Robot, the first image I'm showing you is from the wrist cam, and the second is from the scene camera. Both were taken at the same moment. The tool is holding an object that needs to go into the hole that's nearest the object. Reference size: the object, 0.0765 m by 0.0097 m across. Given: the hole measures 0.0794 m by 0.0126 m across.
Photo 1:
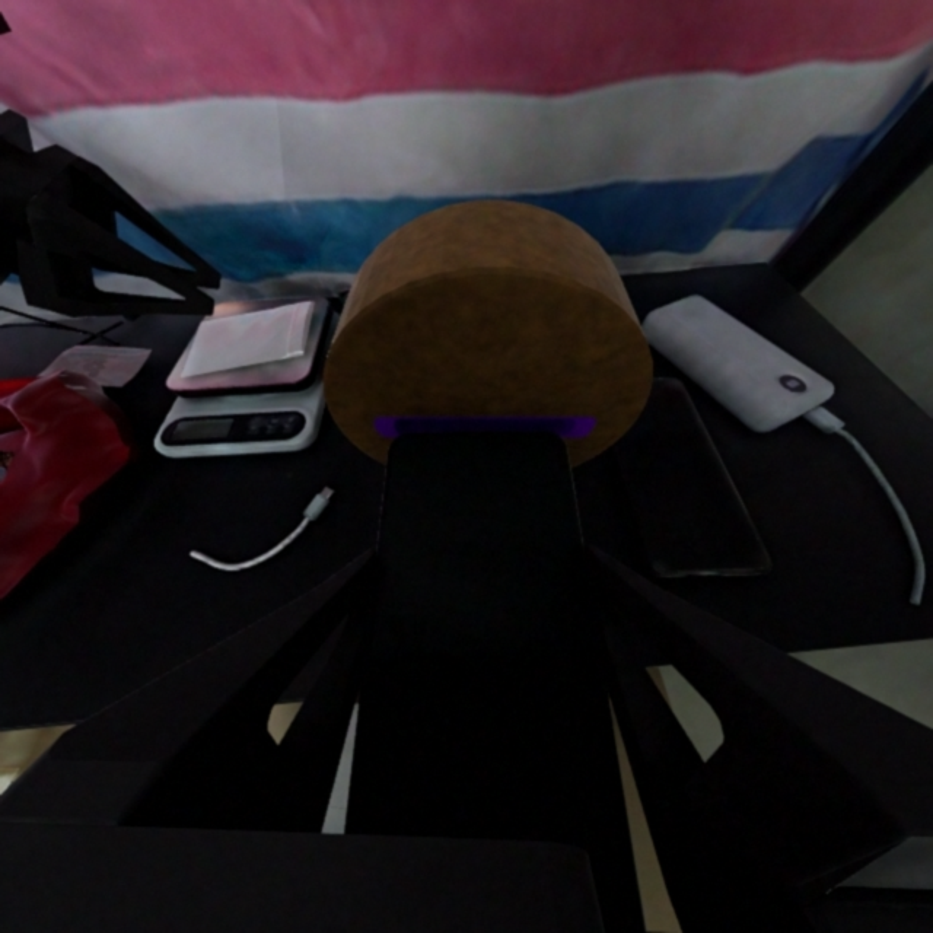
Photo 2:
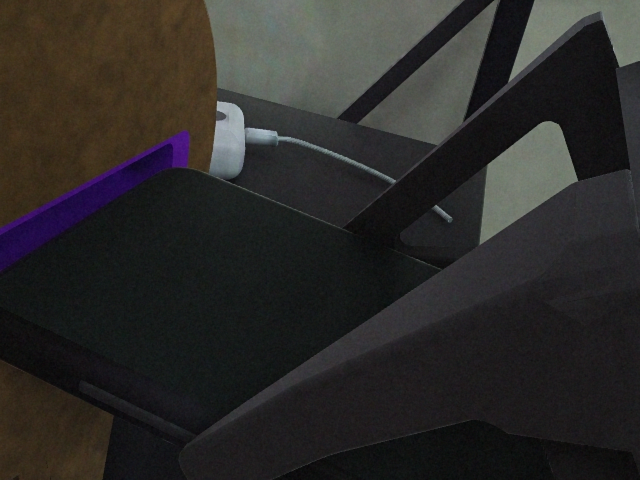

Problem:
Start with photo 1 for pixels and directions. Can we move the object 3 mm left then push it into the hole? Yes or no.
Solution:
No. That move goes the wrong way. Swing the object's tail end 5° toward the camera, pivoting on its leading end. Shift the object 3 mm right. Then guide it straight in.
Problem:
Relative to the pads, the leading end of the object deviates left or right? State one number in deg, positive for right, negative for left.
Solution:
-1
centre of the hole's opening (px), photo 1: (483, 427)
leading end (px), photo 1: (476, 434)
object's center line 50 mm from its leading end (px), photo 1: (479, 552)
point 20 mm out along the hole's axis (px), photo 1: (483, 467)
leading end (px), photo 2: (82, 229)
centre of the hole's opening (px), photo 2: (79, 217)
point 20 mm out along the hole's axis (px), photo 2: (158, 246)
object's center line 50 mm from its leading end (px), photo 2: (291, 320)
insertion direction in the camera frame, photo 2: [-0.92, -0.32, 0.21]
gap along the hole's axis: 3 mm
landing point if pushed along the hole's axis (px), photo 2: (70, 224)
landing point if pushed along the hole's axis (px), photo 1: (476, 428)
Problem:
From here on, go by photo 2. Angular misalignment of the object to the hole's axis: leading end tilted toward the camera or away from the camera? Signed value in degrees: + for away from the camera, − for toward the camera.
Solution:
-4
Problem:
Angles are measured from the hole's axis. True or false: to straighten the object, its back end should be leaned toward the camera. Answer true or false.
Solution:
true
